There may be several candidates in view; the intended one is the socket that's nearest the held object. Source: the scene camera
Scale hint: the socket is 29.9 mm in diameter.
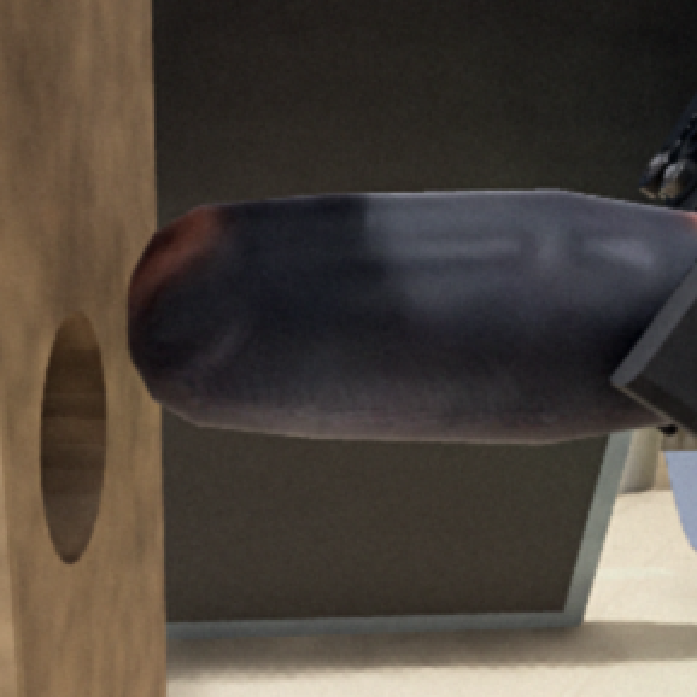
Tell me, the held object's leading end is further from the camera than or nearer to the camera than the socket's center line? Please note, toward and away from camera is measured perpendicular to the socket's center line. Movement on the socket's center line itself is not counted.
further
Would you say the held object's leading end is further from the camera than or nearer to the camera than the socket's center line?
further
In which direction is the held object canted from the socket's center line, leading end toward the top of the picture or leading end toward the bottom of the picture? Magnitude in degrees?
down, 1°
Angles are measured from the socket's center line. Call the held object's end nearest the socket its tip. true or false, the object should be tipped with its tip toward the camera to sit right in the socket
false
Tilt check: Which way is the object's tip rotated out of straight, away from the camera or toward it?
The tip is rotated 7° toward the camera.
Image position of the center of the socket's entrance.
(76, 437)
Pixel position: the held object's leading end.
(127, 316)
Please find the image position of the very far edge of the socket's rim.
(106, 432)
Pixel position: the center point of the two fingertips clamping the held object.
(659, 386)
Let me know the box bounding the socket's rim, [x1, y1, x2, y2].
[39, 309, 107, 564]
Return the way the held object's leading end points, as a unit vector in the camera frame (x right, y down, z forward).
[-0.99, -0.02, 0.10]
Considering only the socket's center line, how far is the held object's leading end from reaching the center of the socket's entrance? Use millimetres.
5.2 mm
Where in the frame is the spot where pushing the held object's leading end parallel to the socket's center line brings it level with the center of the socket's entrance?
(84, 316)
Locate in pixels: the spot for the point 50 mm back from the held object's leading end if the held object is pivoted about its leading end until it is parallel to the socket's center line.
(576, 321)
